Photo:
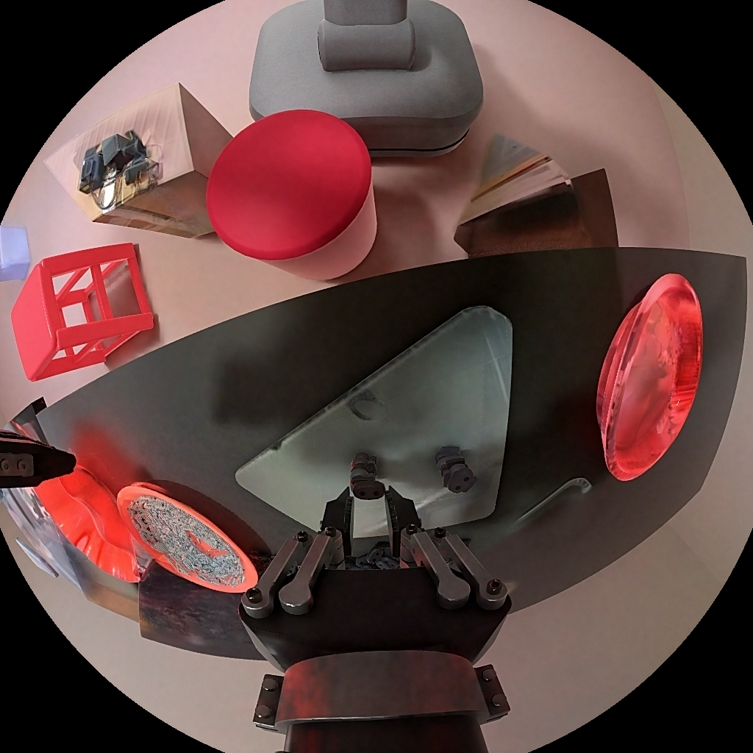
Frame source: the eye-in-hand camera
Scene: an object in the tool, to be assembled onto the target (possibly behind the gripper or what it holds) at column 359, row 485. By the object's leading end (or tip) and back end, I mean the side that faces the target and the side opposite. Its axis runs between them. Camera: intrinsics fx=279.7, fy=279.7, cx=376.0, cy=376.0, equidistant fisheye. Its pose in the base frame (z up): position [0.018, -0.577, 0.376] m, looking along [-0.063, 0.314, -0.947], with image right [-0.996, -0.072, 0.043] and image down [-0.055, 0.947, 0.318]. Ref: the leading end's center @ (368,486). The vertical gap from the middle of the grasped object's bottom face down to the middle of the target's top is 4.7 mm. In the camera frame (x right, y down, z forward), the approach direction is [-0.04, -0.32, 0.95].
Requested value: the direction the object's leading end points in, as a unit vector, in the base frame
[0.01, 0.01, -1.00]
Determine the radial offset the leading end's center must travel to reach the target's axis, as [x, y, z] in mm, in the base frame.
[6.5, 3.2, 0.0]
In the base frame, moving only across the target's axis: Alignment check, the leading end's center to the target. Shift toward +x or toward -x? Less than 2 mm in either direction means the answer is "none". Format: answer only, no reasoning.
+x
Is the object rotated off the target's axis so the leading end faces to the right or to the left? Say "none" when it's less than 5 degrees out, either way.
none
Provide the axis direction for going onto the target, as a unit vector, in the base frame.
[0.00, 0.00, -1.00]
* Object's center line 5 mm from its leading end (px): (369,491)
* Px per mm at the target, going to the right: 1.4
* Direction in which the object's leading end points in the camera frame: [-0.06, -0.31, 0.95]
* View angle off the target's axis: 41 degrees
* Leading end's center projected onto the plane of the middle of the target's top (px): (368,482)
